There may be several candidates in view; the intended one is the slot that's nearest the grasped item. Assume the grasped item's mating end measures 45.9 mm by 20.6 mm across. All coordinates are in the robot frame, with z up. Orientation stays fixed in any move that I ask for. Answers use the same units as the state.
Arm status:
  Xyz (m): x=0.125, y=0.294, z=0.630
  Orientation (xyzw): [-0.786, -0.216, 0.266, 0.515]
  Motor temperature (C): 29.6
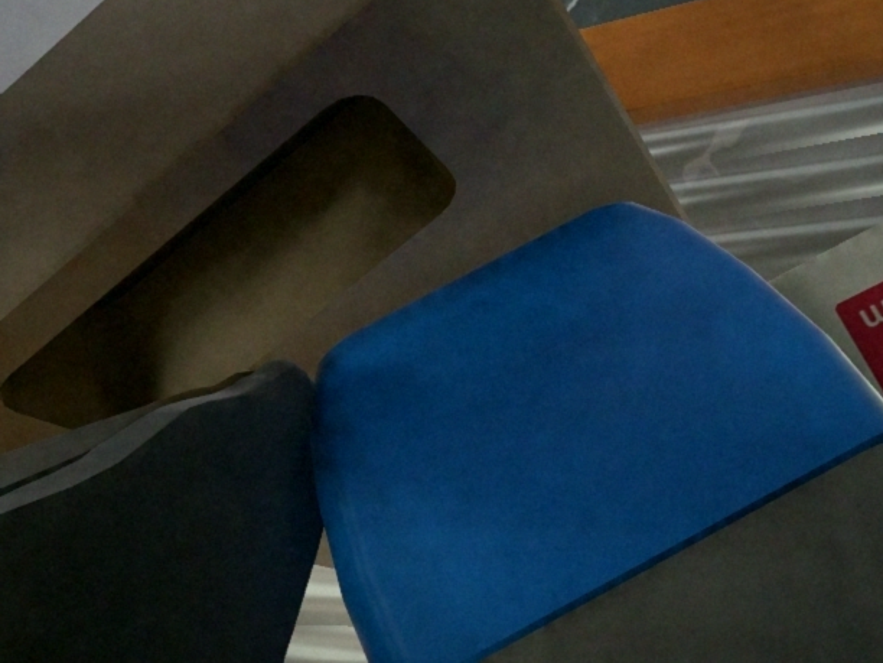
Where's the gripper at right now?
x=0.125, y=0.294, z=0.630
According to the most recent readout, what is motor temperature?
29.6 C
